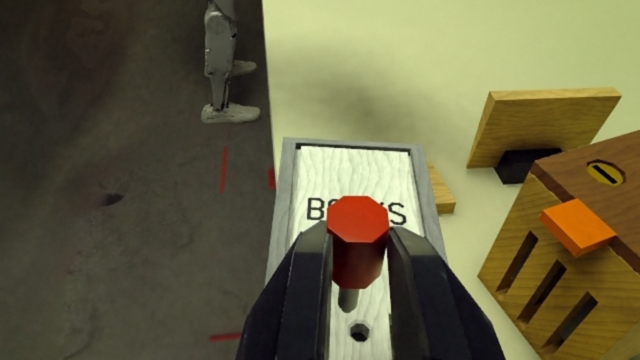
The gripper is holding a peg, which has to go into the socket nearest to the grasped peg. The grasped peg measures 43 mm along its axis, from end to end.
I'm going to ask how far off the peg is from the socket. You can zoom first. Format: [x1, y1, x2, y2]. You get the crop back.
[270, 230, 400, 360]
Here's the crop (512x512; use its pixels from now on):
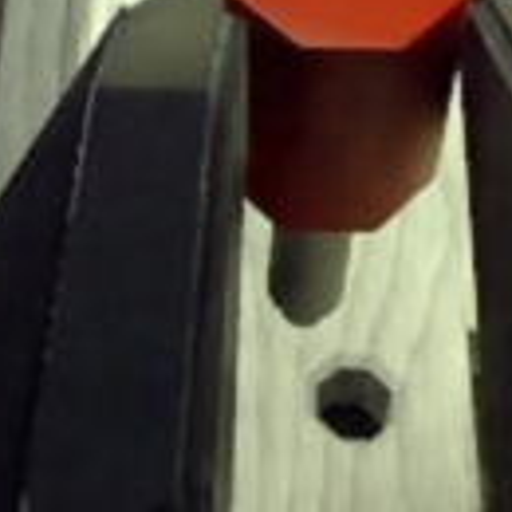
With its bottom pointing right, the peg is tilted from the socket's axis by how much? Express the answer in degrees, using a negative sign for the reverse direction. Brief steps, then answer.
Bottom at (302, 311)
30 mm back along its center line: (330, 78)
If it were straight, that would be at (343, 75)
The difference has a component of 11.8 px left
At about 15.11 px/mm, that's 11.8 / 15.11 = 0.8 mm
Its upper end leans asin(0.8 / 30) = 2° that way, so its bottom points right
Answer: 2
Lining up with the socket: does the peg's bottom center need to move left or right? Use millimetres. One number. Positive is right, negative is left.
5.8
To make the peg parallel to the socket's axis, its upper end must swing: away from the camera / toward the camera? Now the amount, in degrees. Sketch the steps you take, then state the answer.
If it were straight, the peg would be seen about 31° from end-on
It's seen about 30° from end-on
Its upper end leans 31 - 30 = 1° toward the camera, so its bottom points away from the camera
Answer: Away, 1°
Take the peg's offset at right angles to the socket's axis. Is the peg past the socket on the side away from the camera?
No
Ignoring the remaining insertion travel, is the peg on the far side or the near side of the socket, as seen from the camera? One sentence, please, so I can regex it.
It is on the near side.
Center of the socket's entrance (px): (355, 398)
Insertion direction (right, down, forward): [-0.05, 0.72, 0.70]
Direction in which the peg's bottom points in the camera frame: [-0.02, 0.71, 0.70]
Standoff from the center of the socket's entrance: 30.0 mm
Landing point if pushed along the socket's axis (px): (271, 487)
